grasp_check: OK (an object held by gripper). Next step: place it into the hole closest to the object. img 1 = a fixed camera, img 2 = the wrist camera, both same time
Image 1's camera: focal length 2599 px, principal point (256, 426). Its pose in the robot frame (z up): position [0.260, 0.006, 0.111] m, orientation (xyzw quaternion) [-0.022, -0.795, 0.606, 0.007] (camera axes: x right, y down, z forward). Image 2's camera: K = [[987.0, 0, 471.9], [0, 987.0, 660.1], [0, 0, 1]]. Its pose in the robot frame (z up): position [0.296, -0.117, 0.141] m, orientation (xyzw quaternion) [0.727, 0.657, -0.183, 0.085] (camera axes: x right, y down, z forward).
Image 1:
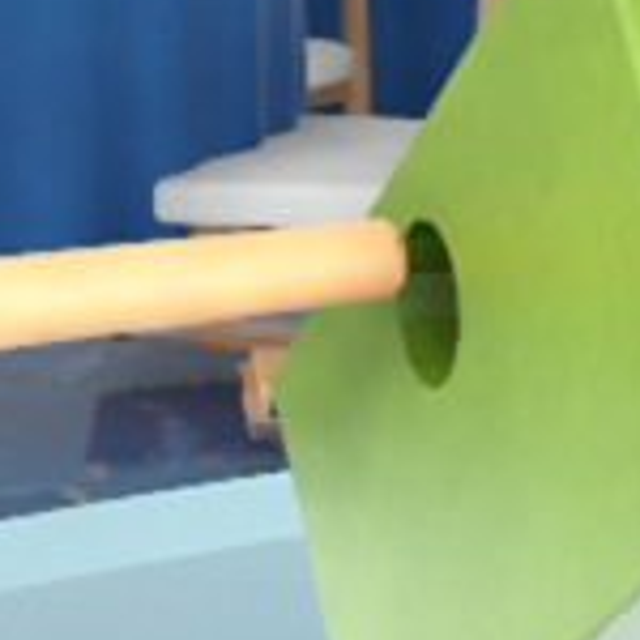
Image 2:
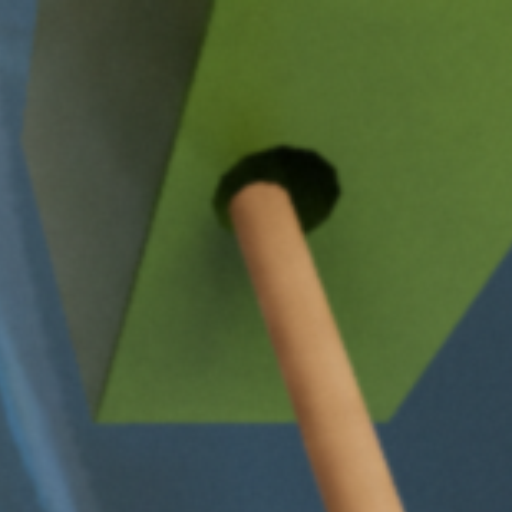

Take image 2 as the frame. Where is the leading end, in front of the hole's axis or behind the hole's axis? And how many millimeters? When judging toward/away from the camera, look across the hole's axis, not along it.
in front, 2.8 mm
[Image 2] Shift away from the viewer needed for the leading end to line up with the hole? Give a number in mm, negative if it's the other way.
2.8
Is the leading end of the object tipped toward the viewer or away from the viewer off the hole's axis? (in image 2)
toward
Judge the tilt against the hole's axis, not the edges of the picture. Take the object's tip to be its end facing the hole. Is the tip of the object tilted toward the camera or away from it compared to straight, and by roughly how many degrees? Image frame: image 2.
Toward the camera, 1.6°
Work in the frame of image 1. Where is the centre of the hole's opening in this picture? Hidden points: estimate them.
(427, 304)
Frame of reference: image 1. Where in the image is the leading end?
(396, 256)
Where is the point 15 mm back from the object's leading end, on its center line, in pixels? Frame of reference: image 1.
(175, 282)
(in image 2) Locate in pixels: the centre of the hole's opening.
(277, 198)
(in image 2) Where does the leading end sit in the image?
(257, 198)
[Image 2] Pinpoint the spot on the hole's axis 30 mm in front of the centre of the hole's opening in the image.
(377, 501)
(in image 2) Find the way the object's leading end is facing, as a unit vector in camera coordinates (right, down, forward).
[-0.33, -0.92, 0.22]
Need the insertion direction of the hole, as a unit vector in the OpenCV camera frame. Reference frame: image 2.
[-0.31, -0.92, 0.25]
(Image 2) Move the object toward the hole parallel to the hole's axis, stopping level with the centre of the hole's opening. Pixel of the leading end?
(251, 180)
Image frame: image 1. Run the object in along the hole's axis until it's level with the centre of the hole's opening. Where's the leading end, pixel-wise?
(424, 254)
